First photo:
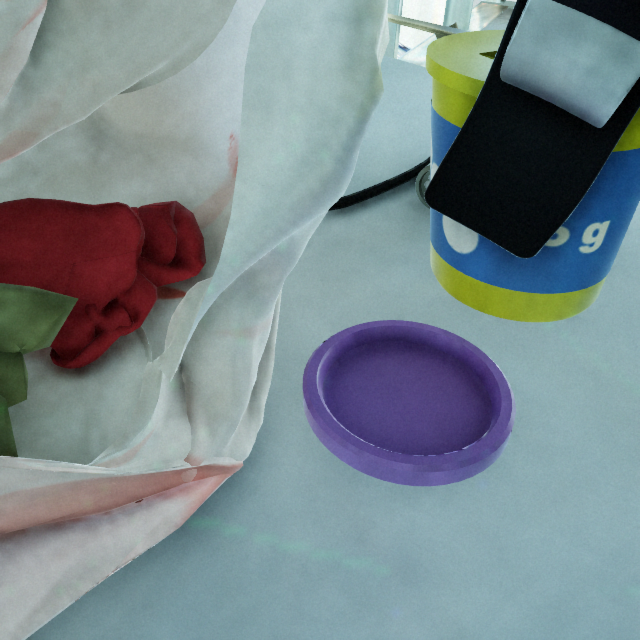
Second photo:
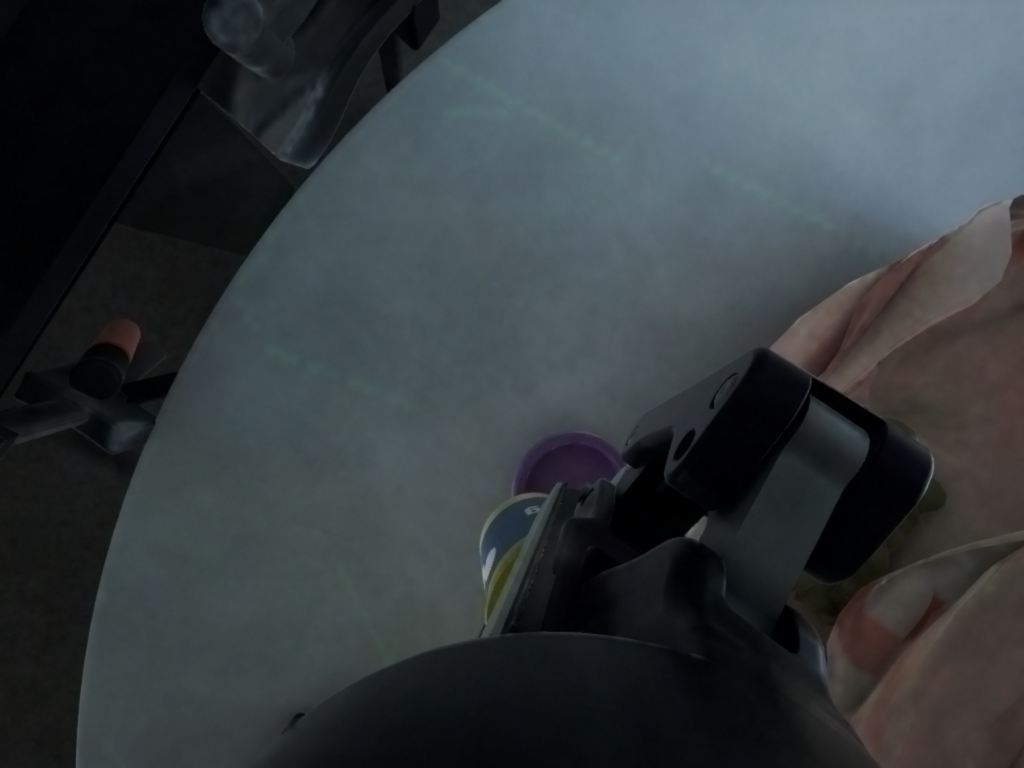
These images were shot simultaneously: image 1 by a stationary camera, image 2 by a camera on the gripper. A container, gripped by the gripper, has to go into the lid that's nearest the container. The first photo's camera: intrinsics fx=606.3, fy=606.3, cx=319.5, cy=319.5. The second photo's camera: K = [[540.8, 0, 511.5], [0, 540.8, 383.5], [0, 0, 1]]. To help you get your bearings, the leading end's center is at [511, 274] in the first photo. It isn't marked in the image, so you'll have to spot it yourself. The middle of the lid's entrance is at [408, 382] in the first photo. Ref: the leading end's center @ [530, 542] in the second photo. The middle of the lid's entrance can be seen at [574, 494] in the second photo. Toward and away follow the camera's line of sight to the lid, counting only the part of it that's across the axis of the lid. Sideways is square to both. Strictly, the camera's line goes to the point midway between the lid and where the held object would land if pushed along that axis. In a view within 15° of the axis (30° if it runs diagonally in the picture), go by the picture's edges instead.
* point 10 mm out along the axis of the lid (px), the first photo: [413, 350]
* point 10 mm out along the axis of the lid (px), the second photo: [581, 503]
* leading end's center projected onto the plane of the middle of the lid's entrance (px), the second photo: [519, 517]
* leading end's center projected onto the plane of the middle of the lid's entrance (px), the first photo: [488, 356]

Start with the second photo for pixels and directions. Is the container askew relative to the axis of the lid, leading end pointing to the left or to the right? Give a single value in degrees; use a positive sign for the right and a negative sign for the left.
-0.9

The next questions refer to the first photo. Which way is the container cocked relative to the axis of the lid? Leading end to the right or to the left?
right

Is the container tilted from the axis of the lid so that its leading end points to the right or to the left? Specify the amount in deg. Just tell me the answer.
1.5 degrees right
